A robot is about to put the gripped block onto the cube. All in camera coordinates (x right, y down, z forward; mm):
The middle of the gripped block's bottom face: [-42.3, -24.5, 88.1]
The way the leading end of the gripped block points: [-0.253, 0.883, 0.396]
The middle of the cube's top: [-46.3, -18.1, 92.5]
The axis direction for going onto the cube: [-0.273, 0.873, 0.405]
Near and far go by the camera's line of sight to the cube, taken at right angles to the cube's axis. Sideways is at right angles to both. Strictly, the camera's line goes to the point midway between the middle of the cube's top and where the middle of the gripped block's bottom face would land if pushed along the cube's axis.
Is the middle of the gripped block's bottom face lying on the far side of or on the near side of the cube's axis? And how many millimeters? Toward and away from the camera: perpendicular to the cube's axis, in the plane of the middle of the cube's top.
near side, 2 mm
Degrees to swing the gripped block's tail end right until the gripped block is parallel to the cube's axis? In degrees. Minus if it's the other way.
1
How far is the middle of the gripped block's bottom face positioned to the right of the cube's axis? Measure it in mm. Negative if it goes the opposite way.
1
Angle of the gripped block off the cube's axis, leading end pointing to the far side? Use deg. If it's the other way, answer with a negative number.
-1
